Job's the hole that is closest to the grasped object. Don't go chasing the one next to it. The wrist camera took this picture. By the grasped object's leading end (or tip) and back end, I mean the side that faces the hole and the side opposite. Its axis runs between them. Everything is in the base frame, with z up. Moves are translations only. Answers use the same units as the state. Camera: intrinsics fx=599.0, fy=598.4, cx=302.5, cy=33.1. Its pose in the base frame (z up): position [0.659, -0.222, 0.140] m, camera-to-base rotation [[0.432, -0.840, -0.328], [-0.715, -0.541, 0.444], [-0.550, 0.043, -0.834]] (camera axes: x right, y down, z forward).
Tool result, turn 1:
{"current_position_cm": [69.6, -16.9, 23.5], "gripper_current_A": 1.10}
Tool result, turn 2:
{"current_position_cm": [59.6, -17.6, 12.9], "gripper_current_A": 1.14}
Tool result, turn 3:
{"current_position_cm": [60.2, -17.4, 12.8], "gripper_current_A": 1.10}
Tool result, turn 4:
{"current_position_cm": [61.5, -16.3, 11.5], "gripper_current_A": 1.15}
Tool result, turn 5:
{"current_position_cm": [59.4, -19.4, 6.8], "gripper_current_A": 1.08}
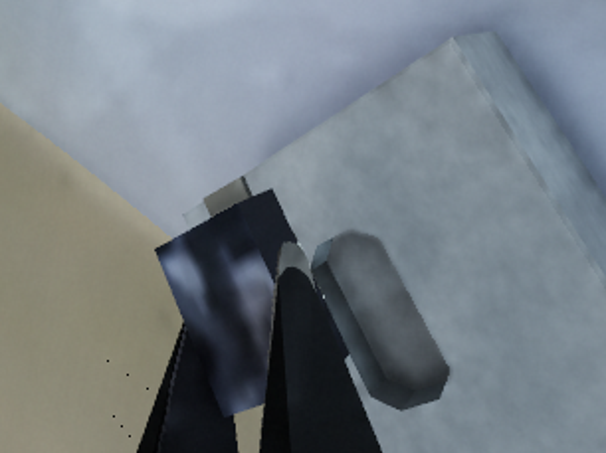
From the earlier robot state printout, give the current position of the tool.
[59.4, -19.4, 6.8]
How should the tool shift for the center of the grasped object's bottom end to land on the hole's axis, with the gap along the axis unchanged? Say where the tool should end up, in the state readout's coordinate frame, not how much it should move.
[57.8, -20.6, 6.8]
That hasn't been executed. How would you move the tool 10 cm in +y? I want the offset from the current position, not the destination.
[0.0, 10.0, 0.0]
